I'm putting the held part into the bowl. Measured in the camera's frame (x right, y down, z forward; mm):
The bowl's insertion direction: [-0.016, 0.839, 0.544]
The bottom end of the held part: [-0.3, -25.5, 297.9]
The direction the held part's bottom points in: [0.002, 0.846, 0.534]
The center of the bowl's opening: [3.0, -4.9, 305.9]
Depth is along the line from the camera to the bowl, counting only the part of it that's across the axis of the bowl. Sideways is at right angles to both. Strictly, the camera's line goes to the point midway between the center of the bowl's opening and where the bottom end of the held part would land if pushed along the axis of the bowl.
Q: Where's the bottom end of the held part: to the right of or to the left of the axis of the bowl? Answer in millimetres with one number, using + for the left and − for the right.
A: 4
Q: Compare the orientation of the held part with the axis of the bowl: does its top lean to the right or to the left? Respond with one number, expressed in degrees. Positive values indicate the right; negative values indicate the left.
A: -1
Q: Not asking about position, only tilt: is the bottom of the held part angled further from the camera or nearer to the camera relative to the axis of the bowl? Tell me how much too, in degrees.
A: nearer, 1°
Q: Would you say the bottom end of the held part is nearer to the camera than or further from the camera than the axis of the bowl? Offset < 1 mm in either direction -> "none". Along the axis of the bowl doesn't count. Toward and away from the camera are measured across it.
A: further
